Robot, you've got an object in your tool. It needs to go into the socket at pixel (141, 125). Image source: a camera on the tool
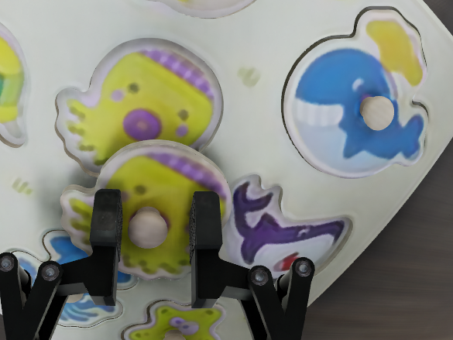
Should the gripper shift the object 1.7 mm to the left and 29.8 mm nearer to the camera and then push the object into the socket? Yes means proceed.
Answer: No. Tilt the object's back end 3 deg nearer to the camera, pivoting on its leading end. Then make that move, and guide it straight in.
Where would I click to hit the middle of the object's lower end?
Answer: [147, 217]
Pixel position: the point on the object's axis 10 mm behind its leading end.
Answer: [146, 235]
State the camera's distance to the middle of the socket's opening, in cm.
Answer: 13.9 cm
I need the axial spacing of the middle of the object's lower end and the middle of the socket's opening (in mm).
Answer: 12.6
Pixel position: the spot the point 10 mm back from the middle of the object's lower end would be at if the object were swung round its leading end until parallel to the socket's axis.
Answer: [147, 233]
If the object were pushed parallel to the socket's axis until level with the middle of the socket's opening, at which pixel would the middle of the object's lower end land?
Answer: [147, 200]
